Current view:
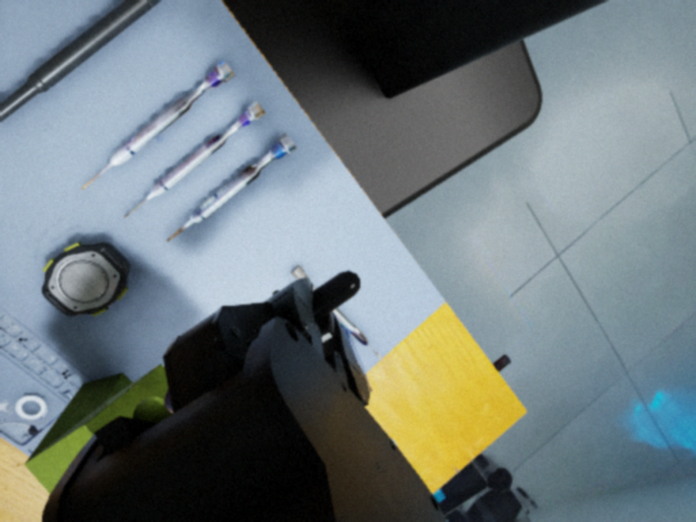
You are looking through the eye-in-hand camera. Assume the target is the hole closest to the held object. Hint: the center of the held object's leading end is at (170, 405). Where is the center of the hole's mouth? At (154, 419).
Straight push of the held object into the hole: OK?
Not yet. Tilt the held object's tail end 3° toward the bottom of the picture and 22° nearer to the camera, pivoting on its leading end. Shift the held object 3.1 mm further from the camera. Then slide it straight in.
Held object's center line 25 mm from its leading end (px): (213, 375)
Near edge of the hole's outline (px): (135, 431)
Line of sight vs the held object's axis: 60°
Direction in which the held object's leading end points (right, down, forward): [-0.82, 0.57, 0.03]
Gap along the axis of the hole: 18.0 mm
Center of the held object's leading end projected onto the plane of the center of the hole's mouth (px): (147, 418)
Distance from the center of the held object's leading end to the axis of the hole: 3.7 mm
